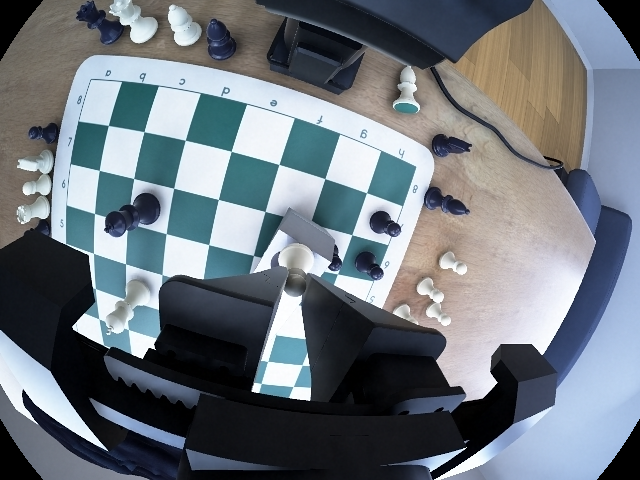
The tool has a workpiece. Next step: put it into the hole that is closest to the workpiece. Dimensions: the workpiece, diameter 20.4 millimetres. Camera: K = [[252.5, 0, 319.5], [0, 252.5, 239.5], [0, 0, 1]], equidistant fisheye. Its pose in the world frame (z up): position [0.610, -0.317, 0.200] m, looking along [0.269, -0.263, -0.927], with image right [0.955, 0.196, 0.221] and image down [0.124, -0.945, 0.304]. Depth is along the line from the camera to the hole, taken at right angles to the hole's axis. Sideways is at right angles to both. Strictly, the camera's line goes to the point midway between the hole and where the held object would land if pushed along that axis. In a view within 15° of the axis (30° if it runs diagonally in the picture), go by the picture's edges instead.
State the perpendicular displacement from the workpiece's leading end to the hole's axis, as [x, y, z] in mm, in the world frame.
[-4.0, -8.9, -2.5]
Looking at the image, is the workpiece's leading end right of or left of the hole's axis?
right
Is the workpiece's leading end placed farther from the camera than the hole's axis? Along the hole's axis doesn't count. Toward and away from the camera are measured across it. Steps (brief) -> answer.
Leading end at (296, 257), hole at (288, 266)
Gap along the axis ≈ 3.2 mm
Pushed straight in, it lands at (297, 255)
Its miss has a component of 14.1 px closer to the camera
Scale that way ≈ 1.44 px/mm
Offset = 14.1 / 1.44 = 9.8 mm
So: no
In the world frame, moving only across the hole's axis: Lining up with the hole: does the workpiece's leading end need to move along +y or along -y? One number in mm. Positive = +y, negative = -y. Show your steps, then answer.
Move right ≈ -2.1 mm, along [0.93, -0.25, 0.27]
Move farther from the camera ≈ 9.8 mm, along [-0.20, -0.96, -0.19]
y: -2.1 × -0.25 + 9.8 × -0.96 = -8.9 mm
So: -8.9
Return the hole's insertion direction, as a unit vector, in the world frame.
[0.31, 0.12, -0.94]
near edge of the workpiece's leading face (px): (303, 243)
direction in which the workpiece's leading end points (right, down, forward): [-0.05, -0.46, 0.89]
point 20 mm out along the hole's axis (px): (279, 283)
